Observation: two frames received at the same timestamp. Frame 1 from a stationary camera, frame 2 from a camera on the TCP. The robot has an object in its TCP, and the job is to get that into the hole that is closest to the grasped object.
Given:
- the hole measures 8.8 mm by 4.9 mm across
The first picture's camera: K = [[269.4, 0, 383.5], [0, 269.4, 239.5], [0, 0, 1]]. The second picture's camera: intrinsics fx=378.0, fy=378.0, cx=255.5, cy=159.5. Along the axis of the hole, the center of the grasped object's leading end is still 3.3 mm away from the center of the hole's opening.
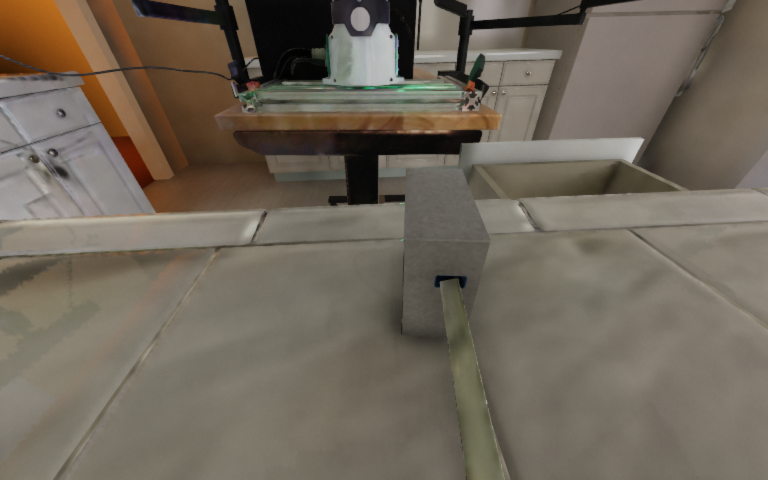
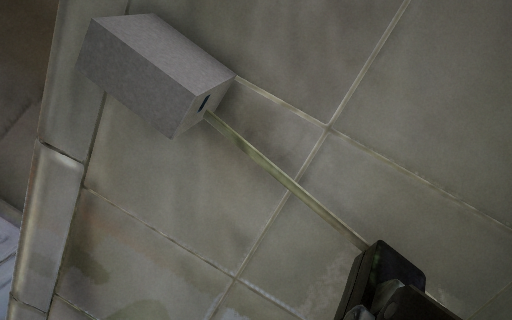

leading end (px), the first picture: (449, 281)
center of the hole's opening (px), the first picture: (450, 281)
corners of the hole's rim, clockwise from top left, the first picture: (436, 275), (466, 276), (464, 288), (434, 287)
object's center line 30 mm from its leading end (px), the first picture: (468, 386)
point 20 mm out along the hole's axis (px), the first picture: (460, 342)
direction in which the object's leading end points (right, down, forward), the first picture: [0.09, -0.51, 0.85]
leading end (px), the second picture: (205, 113)
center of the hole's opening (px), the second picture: (203, 103)
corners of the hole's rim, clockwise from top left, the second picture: (205, 96), (210, 94), (201, 110), (196, 113)
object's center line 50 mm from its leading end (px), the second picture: (299, 191)
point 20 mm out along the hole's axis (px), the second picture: (241, 132)
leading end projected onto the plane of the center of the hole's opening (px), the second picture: (198, 108)
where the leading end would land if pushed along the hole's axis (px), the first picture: (447, 273)
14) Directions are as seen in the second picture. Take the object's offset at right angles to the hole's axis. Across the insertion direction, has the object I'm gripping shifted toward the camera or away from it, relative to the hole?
It has shifted toward the camera.
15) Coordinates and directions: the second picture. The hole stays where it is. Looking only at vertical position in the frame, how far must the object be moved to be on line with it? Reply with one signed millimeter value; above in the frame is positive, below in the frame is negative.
+2.7 mm
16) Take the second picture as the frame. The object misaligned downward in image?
Yes
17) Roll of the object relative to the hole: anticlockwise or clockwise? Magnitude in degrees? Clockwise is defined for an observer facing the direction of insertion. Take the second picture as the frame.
anticlockwise, 18.0 degrees
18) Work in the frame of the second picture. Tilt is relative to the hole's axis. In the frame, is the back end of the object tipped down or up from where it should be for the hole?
down
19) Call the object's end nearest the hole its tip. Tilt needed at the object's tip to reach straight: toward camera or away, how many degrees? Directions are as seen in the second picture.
Toward, 4.8°
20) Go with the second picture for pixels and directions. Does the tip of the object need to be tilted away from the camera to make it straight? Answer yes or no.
no
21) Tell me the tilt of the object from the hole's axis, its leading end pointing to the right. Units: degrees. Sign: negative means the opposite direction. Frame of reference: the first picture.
-0.7
